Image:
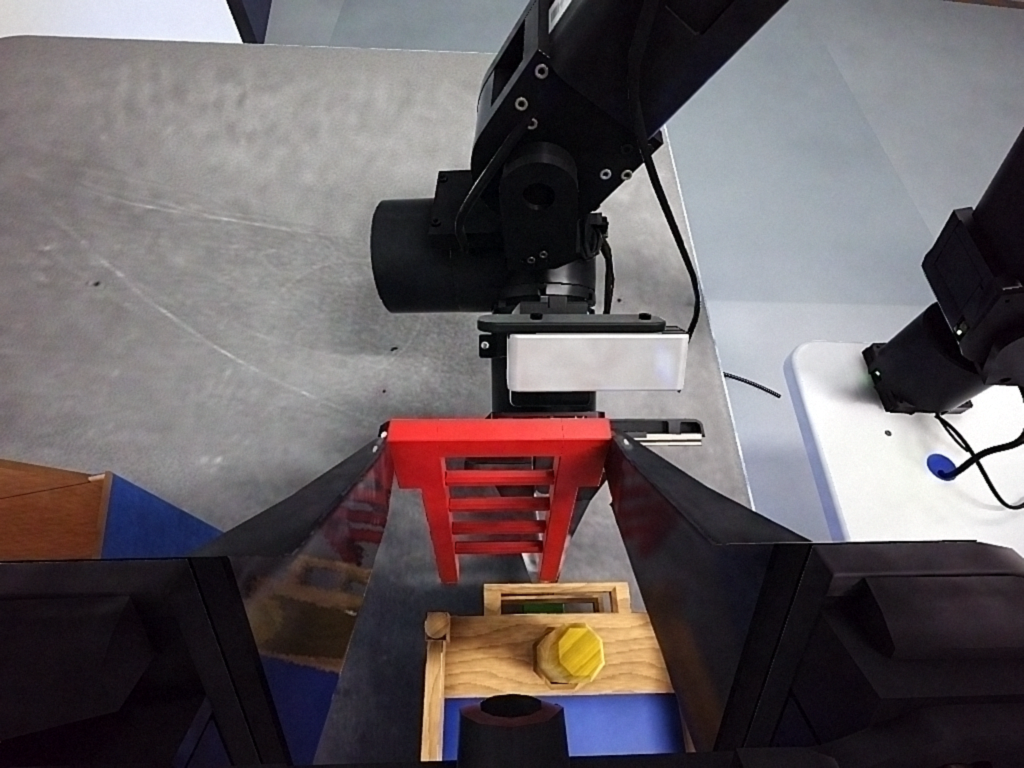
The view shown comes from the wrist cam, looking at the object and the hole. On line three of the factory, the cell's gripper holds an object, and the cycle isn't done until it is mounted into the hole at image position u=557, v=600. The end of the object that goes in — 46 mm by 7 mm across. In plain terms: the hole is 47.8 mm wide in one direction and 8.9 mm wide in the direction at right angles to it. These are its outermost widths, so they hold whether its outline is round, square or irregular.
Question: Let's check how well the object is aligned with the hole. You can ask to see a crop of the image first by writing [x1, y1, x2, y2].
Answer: [260, 270, 700, 710]
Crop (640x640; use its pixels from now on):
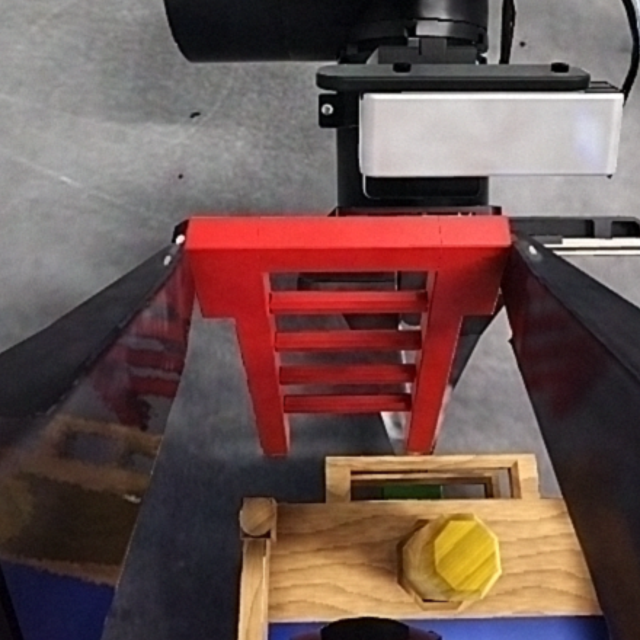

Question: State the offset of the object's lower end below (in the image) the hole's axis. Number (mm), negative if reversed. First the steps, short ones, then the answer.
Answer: Leading end at [347, 447], hole at [432, 481]
Gap along the axis ≈ 10.9 mm
Pushed straight in, it lands at [346, 453]
Its miss has a component of 27.2 px up in the image
Scale that way ≈ 3.67 px/mm
Offset = 27.2 / 3.67 = 7.4 mm
Answer: -7.4

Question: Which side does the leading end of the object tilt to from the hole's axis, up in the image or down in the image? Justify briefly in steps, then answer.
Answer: Leading end at [347, 447]
50 mm back along its center line: [348, 364]
If it were straight, that would be at [349, 409]
The difference has a component of 46.5 px up in the image
At about 4.49 px/mm, that's 46.5 / 4.49 = 10.4 mm
Its tail end leans asin(10.4 / 50) = 12° that way, so its leading end points down in the image
Answer: Down

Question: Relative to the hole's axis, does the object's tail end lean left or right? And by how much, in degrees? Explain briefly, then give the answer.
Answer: Leading end at [347, 447]
50 mm back along its center line: [348, 364]
If it were straight, that would be at [349, 409]
The difference has a component of 1.8 px left
At about 4.42 px/mm, that's 1.8 / 4.42 = 0.4 mm
Its tail end leans asin(0.4 / 50) = 0° that way
Answer: 0 degrees
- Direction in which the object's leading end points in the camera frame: [-0.02, 0.67, 0.74]
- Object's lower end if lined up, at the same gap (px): [436, 476]
